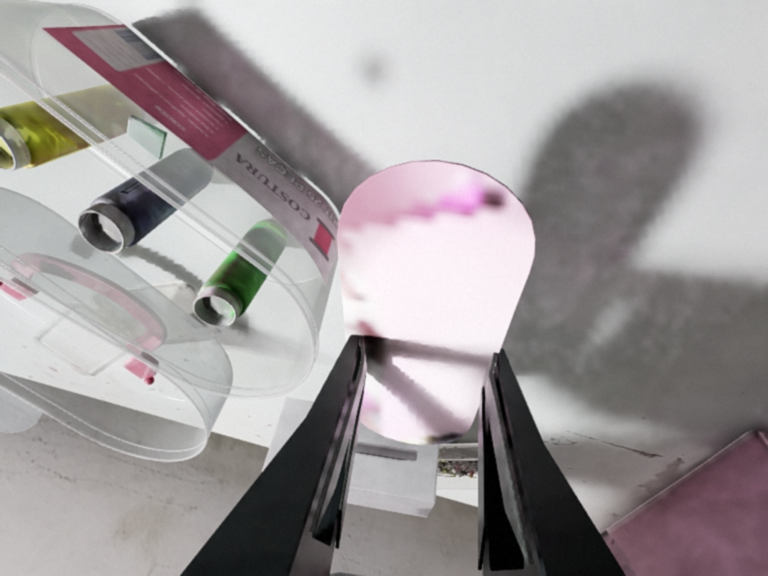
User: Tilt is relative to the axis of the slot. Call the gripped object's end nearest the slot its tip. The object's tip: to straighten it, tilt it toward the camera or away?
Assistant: Away, by 7°.
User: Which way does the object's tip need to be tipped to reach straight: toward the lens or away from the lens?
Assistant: Away from the lens, by 7°.
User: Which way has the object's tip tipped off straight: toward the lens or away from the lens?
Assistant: Toward the lens, by 7°.
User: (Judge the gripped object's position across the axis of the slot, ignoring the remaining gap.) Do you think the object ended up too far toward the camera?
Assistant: Yes
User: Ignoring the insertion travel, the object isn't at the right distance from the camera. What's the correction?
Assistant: Move it farther from the camera.
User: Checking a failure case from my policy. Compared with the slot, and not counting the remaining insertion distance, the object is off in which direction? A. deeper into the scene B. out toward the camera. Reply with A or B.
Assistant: B
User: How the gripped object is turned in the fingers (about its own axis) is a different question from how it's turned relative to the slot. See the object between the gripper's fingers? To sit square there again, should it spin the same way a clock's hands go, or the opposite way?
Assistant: It should spin the opposite way to a clock's hands, by 3°.
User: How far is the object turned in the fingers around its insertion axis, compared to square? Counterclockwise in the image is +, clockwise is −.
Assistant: -3°
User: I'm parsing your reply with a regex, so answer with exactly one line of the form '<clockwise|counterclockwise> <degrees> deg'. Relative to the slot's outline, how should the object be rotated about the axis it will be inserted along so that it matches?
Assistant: counterclockwise 2 deg
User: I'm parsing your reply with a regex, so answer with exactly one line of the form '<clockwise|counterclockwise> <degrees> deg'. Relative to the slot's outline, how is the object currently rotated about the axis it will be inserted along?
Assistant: clockwise 2 deg
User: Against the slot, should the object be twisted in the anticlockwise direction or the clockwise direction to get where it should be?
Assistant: anticlockwise
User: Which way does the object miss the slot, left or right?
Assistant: right
